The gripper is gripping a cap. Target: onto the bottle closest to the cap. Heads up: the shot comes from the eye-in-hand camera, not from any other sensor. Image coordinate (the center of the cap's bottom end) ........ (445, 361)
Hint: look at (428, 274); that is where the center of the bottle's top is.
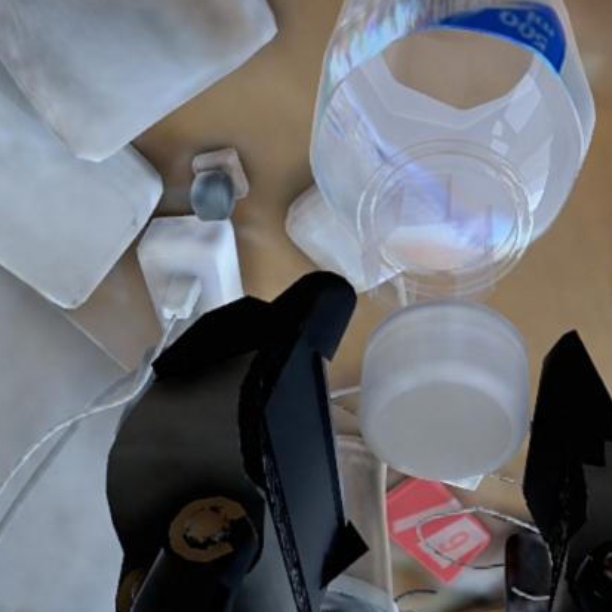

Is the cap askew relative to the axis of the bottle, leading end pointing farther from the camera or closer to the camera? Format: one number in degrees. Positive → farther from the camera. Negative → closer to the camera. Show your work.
Leading end at (445, 361)
10 mm back along its center line: (443, 400)
If it were straight, that would be at (443, 401)
The difference has a component of 0.5 px closer to the camera
At about 3.97 px/mm, that's 0.5 / 3.97 = 0.1 mm
Its back end leans asin(0.1 / 10) = 1° that way, so its leading end points farther from the camera
Answer: 1

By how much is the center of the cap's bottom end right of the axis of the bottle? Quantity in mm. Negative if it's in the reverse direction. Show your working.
Leading end at (445, 361), bottle at (428, 274)
Gap along the axis ≈ 6.7 mm
Pushed straight on, it lands at (445, 337)
Its miss has a component of 20.8 px right
Scale that way ≈ 5.48 px/mm
Offset = 20.8 / 5.48 = 3.8 mm
Answer: 3.8

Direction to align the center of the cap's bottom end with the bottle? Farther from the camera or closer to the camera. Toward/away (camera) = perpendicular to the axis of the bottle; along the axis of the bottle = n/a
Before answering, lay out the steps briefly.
Leading end at (445, 361), bottle at (428, 274)
Gap along the axis ≈ 6.7 mm
Pushed straight on, it lands at (445, 337)
Its miss has a component of 61.8 px farther from the camera
Scale that way ≈ 4.3 px/mm
Offset = 61.8 / 4.3 = 14.4 mm
Answer: closer

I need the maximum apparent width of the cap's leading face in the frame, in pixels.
164 px

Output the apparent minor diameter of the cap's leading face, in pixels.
120 px

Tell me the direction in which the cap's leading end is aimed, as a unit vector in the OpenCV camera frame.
[0.07, -0.72, 0.69]

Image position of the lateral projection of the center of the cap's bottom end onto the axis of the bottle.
(426, 298)

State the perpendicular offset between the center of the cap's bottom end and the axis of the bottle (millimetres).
14.9 mm
